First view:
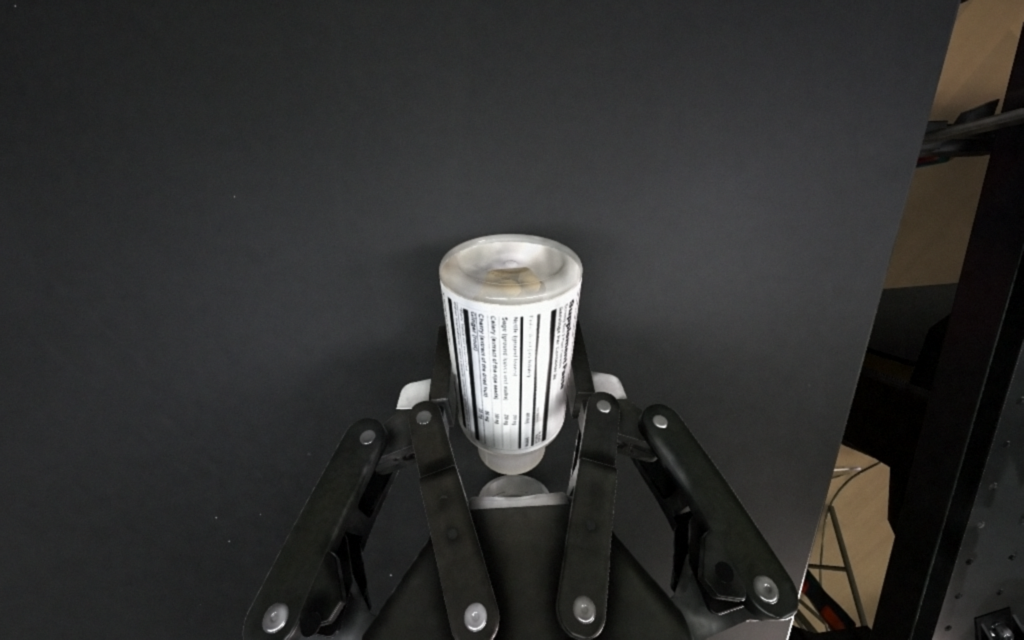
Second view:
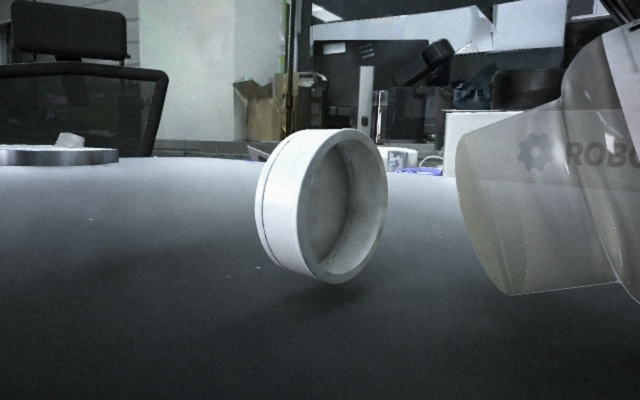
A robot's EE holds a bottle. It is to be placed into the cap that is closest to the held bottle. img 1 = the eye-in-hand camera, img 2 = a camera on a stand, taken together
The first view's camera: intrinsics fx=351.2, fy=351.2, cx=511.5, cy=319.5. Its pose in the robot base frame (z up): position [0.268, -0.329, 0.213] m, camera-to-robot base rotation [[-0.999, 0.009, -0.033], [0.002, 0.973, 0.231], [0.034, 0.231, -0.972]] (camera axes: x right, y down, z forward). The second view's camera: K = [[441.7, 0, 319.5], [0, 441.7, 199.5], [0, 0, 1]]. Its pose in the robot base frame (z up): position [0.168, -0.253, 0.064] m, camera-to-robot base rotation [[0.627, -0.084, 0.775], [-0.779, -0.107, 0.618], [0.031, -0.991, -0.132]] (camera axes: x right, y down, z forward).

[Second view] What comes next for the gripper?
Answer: Swing the bottle's rear end 21.0° toward the bottom of the picture and 2.7° further from the camera, pivoting on its leading end. Move the bottle 3.4 mm toward the bottom of the picture and 1.2 mm nearer to the camera. Then push it straight in.
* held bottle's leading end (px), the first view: (511, 443)
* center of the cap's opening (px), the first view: (514, 498)
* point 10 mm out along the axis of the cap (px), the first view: (514, 482)
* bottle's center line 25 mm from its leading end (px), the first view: (511, 411)
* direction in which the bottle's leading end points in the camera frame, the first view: [0.00, 0.82, 0.57]
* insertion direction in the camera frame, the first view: [0.00, 0.97, 0.23]
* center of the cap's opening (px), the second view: (348, 207)
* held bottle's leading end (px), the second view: (493, 211)
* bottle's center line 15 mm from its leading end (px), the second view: (571, 191)
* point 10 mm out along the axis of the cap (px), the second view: (382, 211)
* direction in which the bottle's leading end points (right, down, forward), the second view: [-0.74, 0.26, 0.61]
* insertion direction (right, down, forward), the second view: [-0.78, -0.10, 0.62]
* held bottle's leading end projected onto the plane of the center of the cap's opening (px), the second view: (352, 194)
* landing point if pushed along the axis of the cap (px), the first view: (511, 502)
